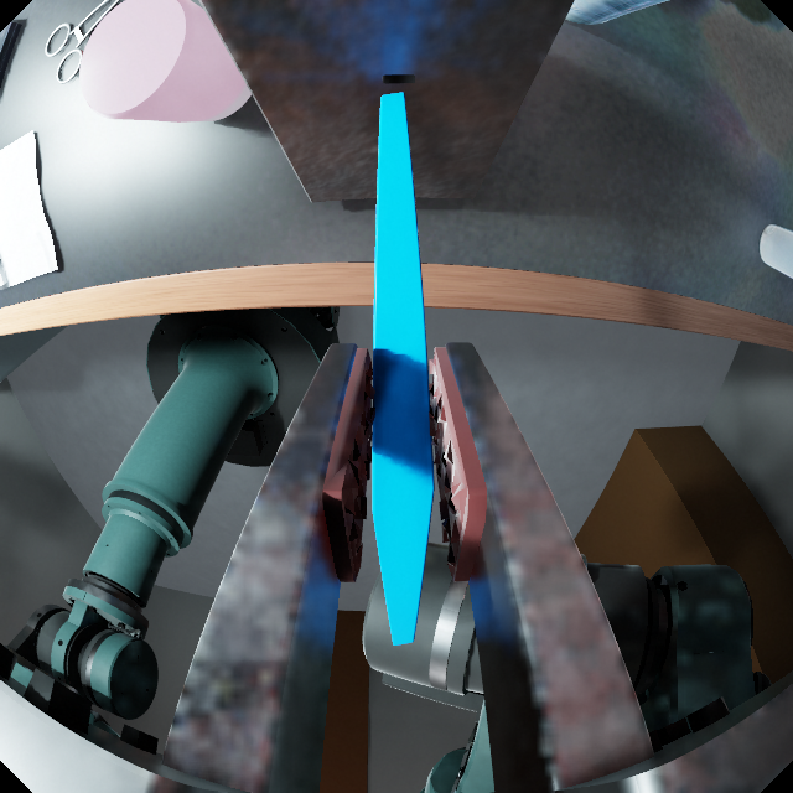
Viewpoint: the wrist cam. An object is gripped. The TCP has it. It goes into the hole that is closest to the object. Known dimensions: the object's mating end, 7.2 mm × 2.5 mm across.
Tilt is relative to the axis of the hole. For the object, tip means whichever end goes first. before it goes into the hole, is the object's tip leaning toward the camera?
no
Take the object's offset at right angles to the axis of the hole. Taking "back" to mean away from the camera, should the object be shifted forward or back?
forward
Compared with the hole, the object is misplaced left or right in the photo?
Left
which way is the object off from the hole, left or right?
left
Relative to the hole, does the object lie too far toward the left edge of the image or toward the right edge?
It lies too far toward the left edge.
